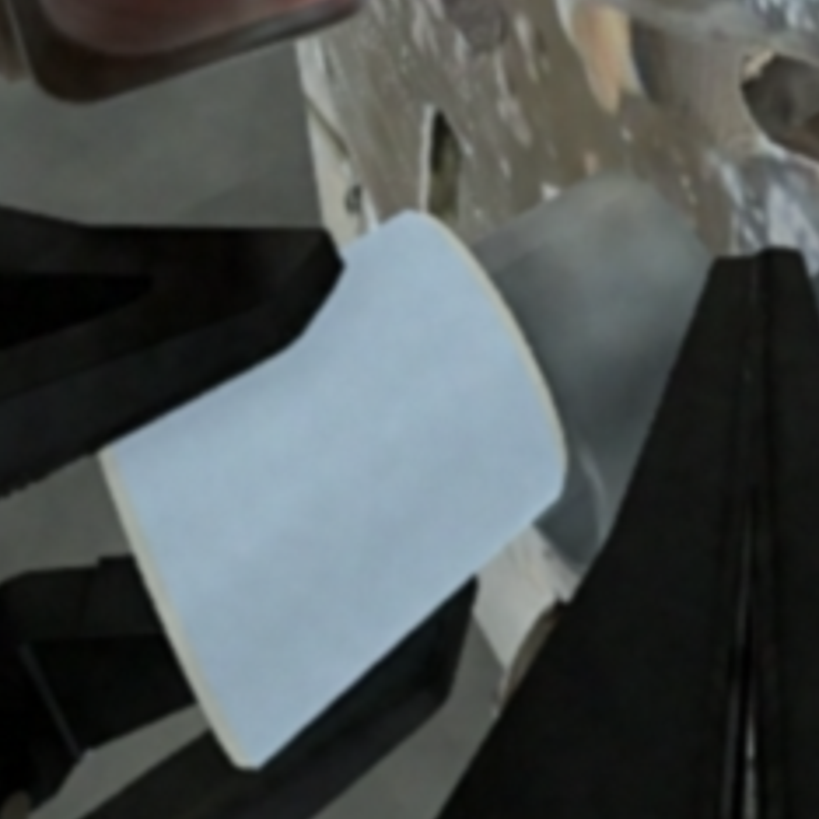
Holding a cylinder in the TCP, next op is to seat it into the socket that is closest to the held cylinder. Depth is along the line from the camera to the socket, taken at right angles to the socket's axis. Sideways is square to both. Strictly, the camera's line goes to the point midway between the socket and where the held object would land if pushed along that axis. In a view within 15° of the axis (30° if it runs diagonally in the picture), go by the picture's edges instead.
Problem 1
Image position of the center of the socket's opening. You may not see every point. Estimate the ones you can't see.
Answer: [515, 416]
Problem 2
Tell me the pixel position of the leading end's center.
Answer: [487, 342]
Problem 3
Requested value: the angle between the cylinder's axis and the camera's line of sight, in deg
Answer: 78
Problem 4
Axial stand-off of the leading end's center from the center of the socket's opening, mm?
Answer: 1.6 mm
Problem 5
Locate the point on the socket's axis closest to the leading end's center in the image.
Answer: [502, 425]
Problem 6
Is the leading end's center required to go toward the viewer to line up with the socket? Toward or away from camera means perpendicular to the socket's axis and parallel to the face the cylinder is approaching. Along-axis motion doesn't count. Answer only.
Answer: No
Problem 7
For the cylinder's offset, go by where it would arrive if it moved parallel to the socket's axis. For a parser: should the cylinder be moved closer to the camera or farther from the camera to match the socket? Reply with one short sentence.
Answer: It should be moved farther from the camera.
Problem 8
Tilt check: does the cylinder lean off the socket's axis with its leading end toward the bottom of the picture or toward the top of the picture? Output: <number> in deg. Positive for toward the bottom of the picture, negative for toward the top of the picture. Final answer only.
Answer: -3
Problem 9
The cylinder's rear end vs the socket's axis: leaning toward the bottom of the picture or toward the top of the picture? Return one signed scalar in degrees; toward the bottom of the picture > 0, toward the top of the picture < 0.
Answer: +3
